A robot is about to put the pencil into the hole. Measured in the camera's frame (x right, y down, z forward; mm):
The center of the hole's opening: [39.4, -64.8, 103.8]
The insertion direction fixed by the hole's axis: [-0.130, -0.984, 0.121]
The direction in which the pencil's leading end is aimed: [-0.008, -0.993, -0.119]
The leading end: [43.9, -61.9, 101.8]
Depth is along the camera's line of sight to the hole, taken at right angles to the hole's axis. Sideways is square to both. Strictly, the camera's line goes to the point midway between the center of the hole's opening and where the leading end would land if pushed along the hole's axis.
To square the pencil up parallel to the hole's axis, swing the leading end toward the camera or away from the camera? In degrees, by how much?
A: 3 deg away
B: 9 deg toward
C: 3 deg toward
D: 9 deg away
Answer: D
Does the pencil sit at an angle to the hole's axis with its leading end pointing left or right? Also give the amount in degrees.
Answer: Right, 13 deg
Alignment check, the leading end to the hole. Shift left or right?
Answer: Left
